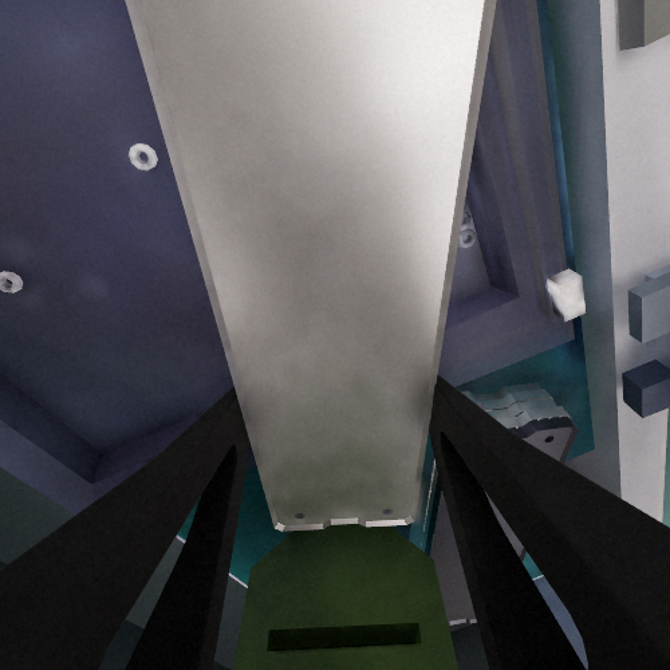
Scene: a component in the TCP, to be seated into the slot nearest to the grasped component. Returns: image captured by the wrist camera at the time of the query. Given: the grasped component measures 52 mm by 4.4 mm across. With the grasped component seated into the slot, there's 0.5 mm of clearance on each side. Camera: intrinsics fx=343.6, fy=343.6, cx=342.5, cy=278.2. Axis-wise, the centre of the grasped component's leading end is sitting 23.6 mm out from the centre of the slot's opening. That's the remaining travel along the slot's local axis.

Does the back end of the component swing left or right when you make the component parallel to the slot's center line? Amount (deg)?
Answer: 0 deg
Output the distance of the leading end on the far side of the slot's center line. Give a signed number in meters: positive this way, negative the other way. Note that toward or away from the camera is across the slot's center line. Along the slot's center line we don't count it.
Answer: 0.024
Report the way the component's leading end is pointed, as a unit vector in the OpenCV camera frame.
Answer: [0.03, 0.85, 0.52]
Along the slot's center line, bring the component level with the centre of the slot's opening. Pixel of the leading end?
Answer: (346, 554)
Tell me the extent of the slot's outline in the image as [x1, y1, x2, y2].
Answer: [266, 622, 422, 651]
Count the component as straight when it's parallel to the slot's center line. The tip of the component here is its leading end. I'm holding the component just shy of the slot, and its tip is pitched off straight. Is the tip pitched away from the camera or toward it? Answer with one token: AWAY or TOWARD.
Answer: AWAY
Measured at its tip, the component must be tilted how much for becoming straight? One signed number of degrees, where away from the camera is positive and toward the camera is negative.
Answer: -4°
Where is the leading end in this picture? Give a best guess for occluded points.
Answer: (344, 521)
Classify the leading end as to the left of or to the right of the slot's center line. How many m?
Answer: 0.002 m right
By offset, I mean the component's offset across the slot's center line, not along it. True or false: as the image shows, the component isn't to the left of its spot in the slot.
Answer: True
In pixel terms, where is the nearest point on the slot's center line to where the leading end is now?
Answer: (342, 605)
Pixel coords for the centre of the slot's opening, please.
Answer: (344, 636)
